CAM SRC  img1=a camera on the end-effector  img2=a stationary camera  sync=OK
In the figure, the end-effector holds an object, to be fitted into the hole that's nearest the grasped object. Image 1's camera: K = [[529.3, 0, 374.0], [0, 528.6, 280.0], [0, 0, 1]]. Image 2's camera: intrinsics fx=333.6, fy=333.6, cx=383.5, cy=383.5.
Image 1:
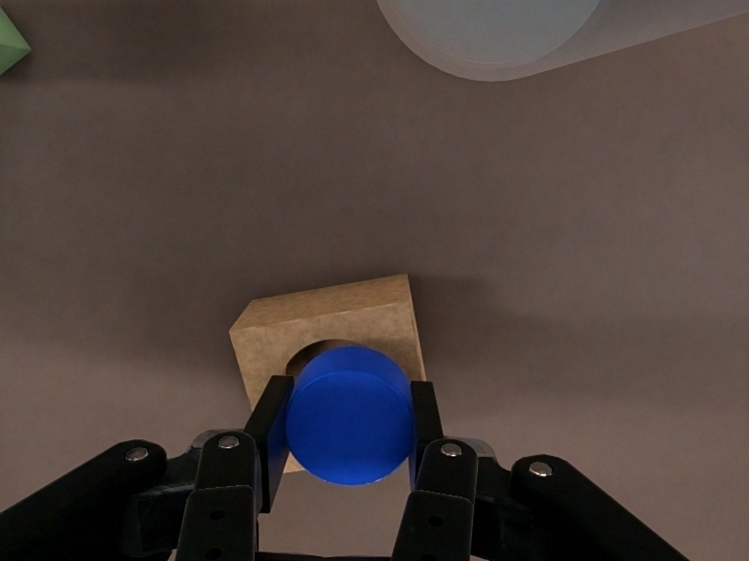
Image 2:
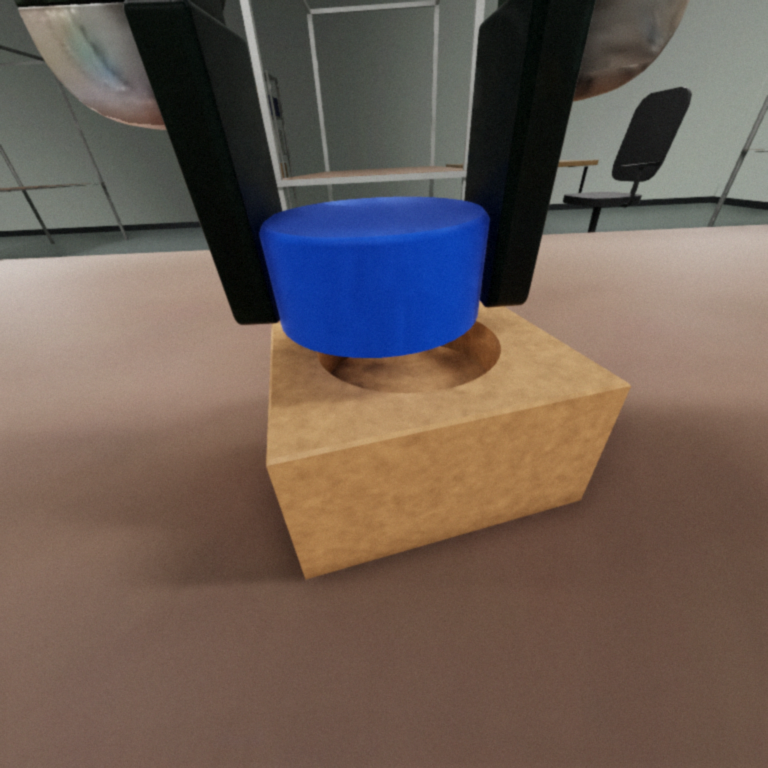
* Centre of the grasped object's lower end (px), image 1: [353, 402]
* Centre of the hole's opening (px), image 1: [337, 392]
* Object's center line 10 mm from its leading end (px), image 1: [350, 418]
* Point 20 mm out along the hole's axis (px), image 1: [331, 426]
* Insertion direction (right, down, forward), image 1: [0.03, -0.30, 0.95]
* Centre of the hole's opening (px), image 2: [407, 341]
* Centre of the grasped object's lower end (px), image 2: [378, 307]
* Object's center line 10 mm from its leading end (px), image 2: [375, 255]
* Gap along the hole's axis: 8.6 mm
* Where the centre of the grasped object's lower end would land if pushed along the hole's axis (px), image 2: [381, 346]
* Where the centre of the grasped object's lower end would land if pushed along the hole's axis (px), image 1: [354, 388]
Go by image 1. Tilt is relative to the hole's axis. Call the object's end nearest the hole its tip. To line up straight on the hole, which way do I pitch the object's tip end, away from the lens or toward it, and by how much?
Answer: Toward the lens, 2.2°
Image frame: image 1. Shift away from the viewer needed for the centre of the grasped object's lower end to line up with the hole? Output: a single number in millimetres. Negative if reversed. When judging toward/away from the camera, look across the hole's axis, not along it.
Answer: +2.5
